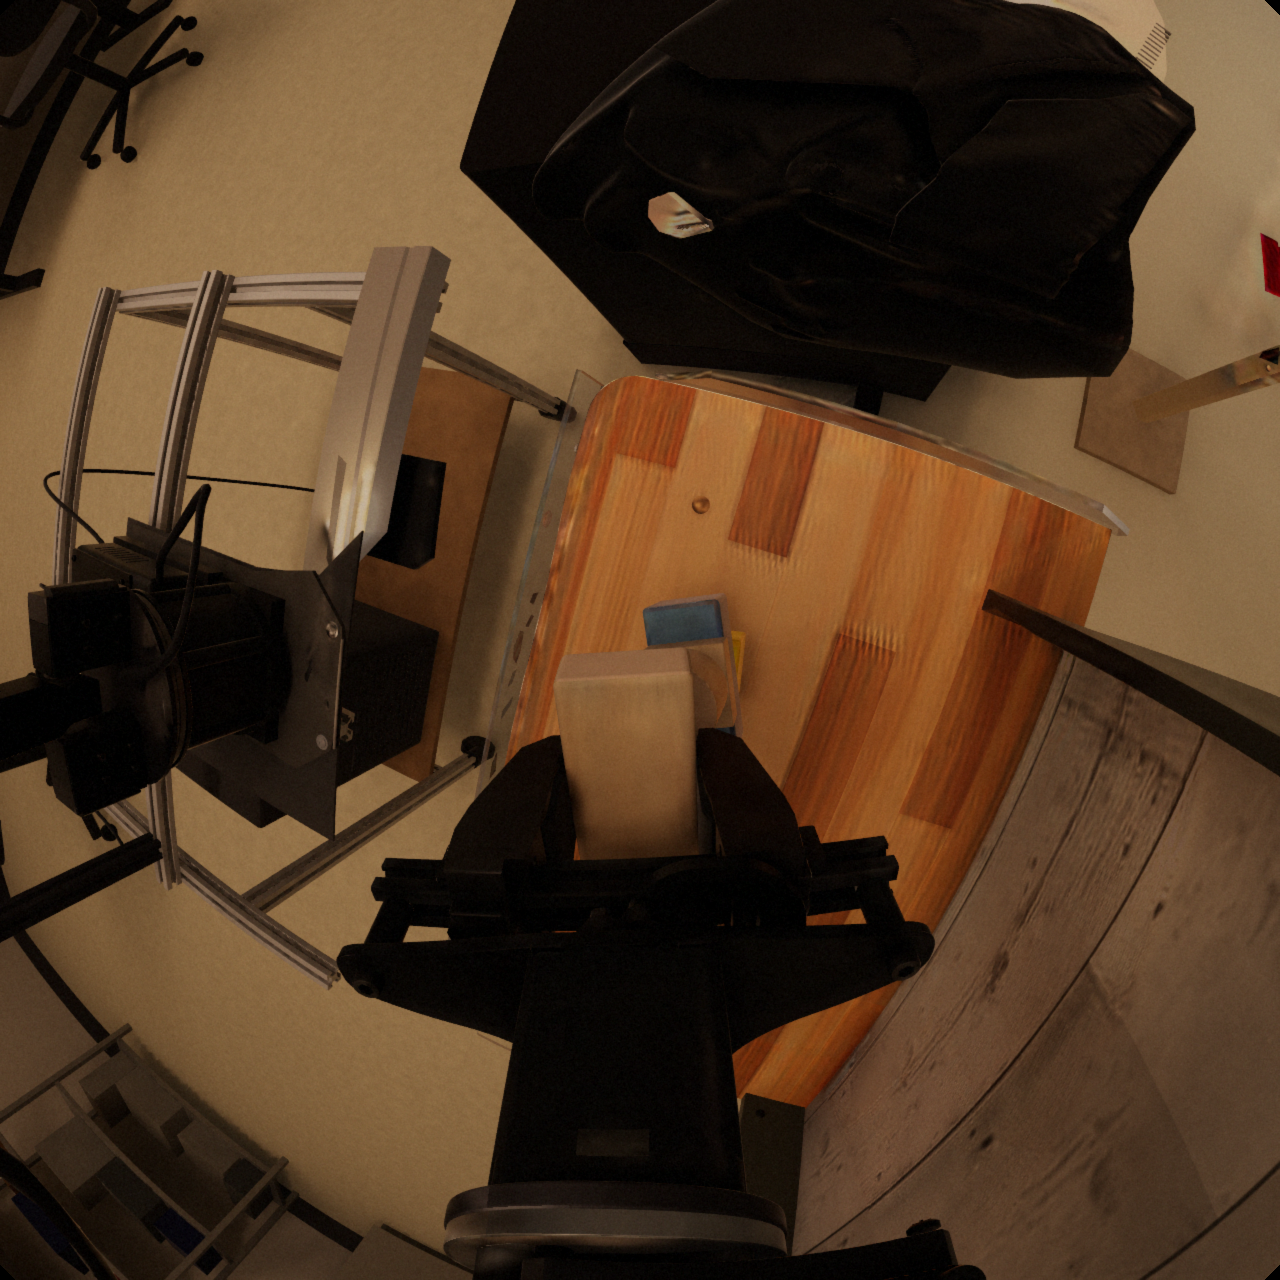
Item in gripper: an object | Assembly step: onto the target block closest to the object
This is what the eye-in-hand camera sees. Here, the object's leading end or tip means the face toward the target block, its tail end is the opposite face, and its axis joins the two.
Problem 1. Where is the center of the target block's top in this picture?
[669, 711]

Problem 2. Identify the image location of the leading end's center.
[634, 763]

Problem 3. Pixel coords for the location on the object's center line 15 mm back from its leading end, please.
[633, 800]

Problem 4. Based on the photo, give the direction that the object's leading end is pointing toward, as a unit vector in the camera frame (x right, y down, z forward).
[0.00, -0.37, 0.93]

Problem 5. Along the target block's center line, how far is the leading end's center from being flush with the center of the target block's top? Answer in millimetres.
40.4 mm

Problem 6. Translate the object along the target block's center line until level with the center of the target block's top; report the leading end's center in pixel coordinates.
[667, 719]

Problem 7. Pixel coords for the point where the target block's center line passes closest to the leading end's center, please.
[637, 754]

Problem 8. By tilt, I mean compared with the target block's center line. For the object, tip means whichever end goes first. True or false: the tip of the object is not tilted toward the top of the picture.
False

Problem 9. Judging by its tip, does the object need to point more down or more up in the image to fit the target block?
down

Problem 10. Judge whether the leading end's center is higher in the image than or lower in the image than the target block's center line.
lower

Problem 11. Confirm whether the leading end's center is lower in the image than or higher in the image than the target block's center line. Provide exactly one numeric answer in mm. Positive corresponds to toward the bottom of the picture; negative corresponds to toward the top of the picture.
2.6

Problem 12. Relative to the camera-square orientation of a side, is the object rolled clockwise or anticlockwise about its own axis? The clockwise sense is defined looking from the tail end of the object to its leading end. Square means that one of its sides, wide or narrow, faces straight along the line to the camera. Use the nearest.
anticlockwise

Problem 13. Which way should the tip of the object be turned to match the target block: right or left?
Right

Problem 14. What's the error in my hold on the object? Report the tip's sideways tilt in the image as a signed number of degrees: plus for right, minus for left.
-13.5°
